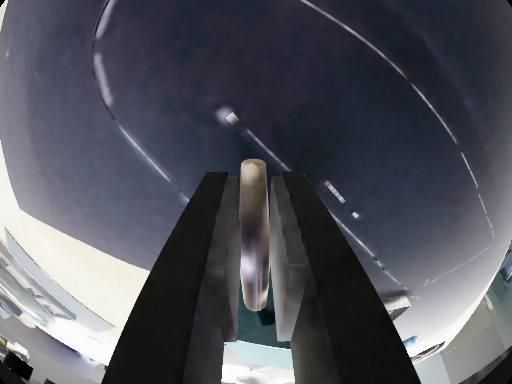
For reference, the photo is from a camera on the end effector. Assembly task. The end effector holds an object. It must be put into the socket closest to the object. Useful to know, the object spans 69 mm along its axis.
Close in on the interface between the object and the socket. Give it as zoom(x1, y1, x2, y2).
zoom(190, 220, 310, 340)
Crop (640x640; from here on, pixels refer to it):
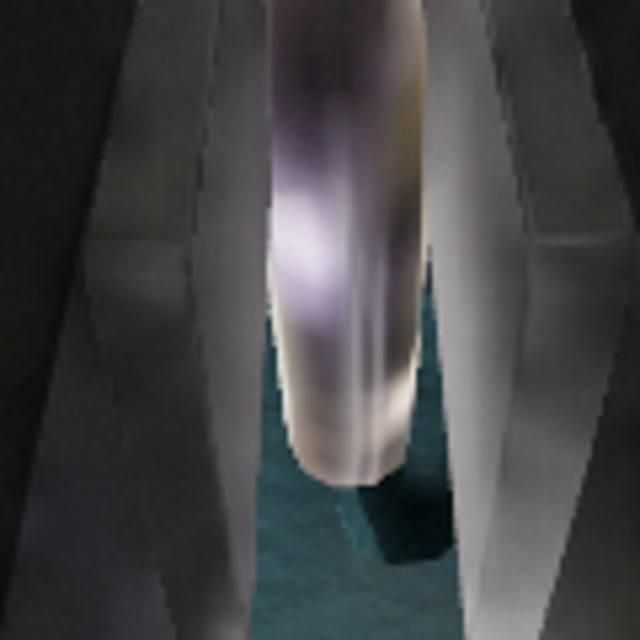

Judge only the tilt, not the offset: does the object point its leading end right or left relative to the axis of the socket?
left

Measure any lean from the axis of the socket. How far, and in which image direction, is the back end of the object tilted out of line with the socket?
9° to the right

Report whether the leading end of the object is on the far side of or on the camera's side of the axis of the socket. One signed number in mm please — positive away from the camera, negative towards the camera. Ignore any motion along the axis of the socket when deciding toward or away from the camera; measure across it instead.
+2.8

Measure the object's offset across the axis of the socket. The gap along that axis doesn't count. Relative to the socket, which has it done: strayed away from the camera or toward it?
away
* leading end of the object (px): (349, 436)
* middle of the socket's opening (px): (408, 502)
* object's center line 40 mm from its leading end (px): (344, 126)
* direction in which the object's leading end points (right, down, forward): [0.01, 0.85, 0.53]
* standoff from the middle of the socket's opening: 11.3 mm
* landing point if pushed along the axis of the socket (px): (369, 488)
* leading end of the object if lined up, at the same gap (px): (391, 451)
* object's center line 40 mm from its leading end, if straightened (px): (242, 141)
